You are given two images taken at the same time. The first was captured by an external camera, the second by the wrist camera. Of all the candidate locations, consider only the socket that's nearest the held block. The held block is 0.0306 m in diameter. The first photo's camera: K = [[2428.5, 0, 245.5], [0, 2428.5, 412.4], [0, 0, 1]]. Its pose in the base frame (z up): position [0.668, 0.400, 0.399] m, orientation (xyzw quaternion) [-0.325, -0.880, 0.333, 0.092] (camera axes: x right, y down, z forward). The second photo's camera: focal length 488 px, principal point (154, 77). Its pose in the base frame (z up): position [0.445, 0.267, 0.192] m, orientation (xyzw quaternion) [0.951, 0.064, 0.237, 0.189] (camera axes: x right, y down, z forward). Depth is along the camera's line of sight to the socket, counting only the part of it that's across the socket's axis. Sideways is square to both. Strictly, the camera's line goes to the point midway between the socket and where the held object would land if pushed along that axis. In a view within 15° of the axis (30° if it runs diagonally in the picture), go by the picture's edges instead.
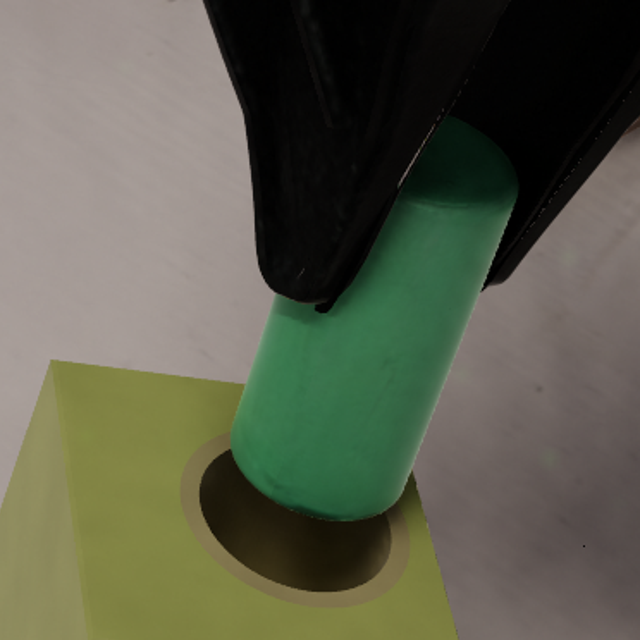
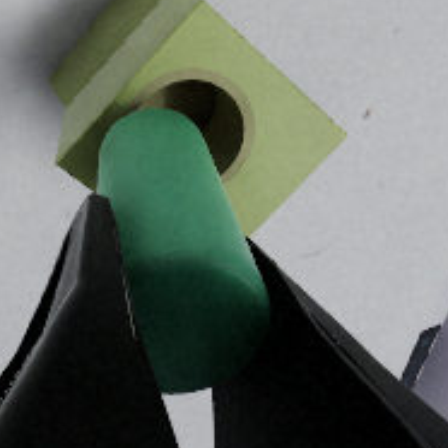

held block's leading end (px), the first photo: (315, 463)
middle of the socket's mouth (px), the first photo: (296, 515)
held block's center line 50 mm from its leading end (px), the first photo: (403, 217)
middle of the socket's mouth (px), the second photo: (188, 135)
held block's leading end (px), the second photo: (152, 155)
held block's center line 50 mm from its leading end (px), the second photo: (174, 280)
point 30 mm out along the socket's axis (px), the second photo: (212, 181)
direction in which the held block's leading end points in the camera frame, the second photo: [-0.08, -0.32, 0.94]
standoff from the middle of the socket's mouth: 2 mm
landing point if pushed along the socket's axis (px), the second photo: (151, 152)
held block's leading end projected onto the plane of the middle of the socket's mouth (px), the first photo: (312, 471)
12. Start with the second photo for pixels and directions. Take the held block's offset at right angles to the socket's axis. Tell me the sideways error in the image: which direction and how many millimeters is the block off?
Left, 12 mm
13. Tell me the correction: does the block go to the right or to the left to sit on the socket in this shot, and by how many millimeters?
To the right, 12 millimeters
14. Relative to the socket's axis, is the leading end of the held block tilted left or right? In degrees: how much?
right, 3°
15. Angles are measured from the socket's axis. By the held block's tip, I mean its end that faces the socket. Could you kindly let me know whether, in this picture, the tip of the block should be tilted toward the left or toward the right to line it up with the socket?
The tip should be tilted toward the left.
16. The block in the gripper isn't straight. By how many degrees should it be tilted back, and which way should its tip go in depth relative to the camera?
4°, tip away from the camera
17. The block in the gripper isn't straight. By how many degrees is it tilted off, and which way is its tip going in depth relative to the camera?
4°, tip toward the camera
